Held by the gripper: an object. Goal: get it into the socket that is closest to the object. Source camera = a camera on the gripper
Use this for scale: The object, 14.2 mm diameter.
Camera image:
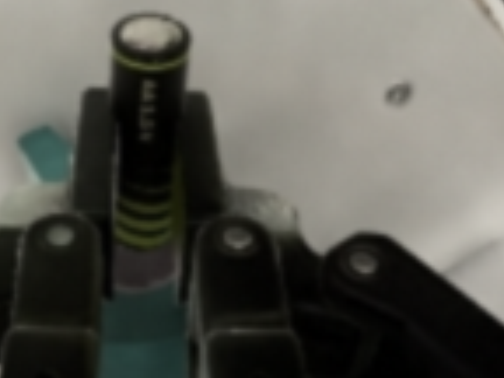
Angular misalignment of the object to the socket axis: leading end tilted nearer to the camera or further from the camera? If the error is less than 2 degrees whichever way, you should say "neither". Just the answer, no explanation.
further

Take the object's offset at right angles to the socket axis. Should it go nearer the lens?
No

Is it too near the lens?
Yes

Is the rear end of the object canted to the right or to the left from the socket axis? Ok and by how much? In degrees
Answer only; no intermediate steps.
right, 12 degrees

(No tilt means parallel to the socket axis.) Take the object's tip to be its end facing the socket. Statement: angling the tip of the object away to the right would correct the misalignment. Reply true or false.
true
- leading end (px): (139, 231)
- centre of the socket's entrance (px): (142, 256)
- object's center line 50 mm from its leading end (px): (150, 35)
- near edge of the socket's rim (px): (149, 285)
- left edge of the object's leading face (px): (107, 235)
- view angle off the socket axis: 45 degrees
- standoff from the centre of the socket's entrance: 10.7 mm
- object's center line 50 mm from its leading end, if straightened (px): (88, 31)
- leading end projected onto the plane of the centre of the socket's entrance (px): (147, 265)
